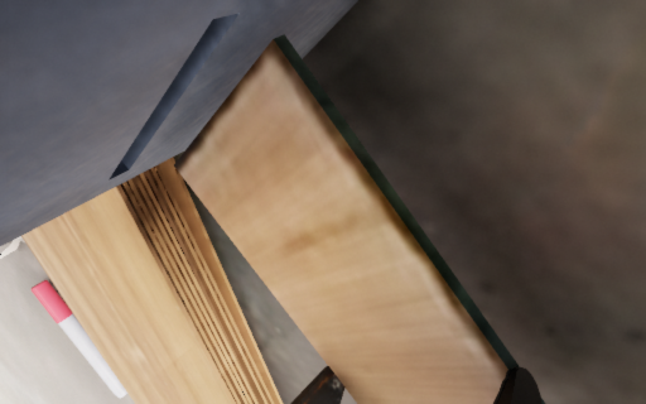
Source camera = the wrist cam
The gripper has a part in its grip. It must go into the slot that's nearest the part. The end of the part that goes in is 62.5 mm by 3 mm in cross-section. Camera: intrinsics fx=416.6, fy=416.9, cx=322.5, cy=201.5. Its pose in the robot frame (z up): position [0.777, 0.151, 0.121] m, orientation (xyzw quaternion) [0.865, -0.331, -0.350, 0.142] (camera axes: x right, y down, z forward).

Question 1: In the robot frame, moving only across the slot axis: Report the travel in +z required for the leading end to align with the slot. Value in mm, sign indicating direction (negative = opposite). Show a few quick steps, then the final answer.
Move right ≈ -10.0 mm, along [0.62, -0.08, -0.78]
Move away from the camera ≈ 0.2 mm, along [-0.78, 0.10, -0.62]
z: -10.0 × -0.78 + 0.2 × -0.62 = 7.7 mm
=> 7.7

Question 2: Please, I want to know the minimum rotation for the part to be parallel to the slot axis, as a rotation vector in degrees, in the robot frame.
[0, 0, 1]

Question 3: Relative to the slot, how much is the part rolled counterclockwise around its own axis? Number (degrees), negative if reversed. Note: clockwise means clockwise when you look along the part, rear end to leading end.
8

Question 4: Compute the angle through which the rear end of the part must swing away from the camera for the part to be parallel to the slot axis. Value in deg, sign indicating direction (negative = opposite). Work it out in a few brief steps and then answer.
Leading end at (215, 115)
50 mm back along its center line: (339, 282)
If it were straight, that would be at (341, 281)
The difference has a component of 0.9 px away from the camera
At about 1.15 px/mm, that's 0.9 / 1.15 = 0.8 mm
Its rear end leans asin(0.8 / 50) = 1° that way, so its leading end points towards the camera
=> -1

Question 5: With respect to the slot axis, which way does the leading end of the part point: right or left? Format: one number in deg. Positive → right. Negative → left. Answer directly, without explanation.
1

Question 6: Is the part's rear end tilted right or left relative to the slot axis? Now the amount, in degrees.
1° left

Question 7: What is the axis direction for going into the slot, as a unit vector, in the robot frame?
[0.13, 0.99, 0.00]

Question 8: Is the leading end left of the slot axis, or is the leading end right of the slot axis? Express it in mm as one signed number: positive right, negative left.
10.0

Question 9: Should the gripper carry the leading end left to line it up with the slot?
Yes

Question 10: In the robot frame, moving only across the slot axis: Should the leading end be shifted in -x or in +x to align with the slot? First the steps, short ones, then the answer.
Move right ≈ -10.0 mm, along [0.62, -0.08, -0.78]
Move away from the camera ≈ 0.2 mm, along [-0.78, 0.10, -0.62]
x: -10.0 × 0.62 + 0.2 × -0.78 = -6.4 mm
=> -x
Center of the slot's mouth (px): (159, 114)
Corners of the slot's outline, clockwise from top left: (213, 19), (239, 13), (129, 170), (108, 180)
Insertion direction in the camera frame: [-0.60, -0.80, -0.11]
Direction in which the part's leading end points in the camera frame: [-0.58, -0.80, -0.12]
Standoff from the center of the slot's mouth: 7.3 mm
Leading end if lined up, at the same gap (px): (179, 140)
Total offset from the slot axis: 10.0 mm
